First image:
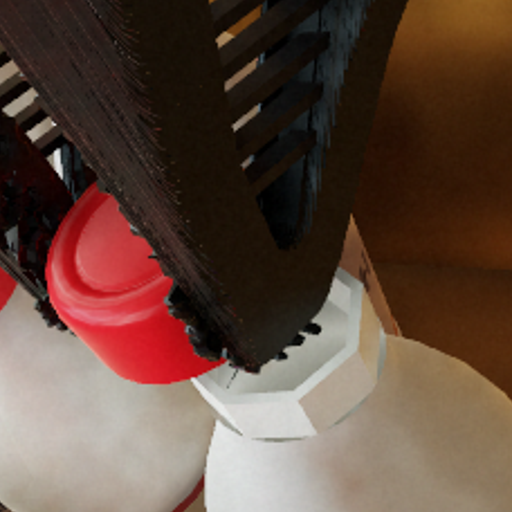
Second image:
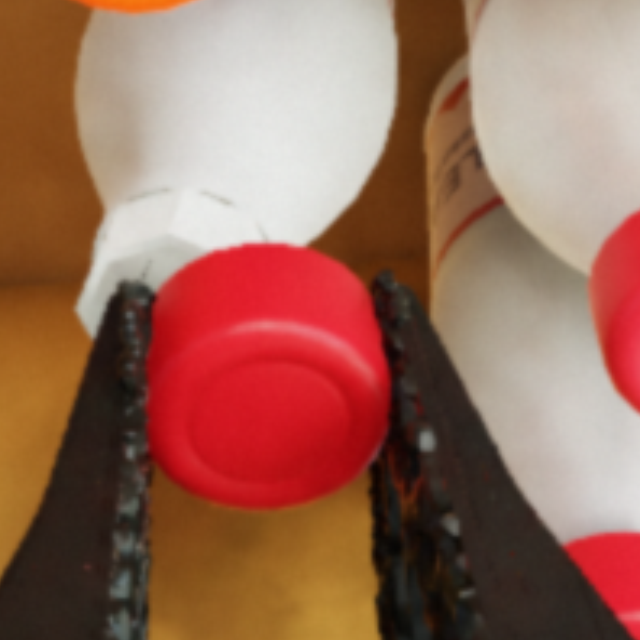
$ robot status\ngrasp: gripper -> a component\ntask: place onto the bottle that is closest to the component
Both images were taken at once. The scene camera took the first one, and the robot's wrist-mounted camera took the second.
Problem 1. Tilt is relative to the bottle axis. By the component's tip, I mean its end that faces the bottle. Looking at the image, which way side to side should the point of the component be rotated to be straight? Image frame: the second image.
Right
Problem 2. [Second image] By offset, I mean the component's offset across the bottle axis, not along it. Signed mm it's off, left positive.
-11.2 mm
